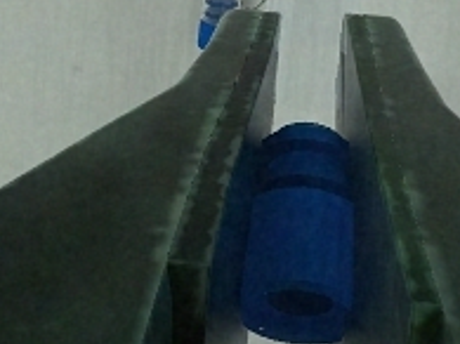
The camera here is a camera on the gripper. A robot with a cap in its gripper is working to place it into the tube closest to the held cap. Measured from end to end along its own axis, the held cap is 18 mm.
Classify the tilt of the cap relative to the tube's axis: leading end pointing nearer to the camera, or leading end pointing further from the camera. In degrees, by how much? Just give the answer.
nearer, 5°
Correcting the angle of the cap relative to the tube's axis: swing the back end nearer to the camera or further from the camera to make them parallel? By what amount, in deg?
nearer, 5°
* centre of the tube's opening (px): (311, 75)
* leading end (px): (307, 144)
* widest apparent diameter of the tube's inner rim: 93 px
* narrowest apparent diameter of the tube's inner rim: 64 px
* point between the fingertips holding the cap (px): (308, 132)
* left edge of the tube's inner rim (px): (264, 71)
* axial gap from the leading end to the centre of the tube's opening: 9.9 mm
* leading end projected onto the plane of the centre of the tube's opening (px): (312, 73)
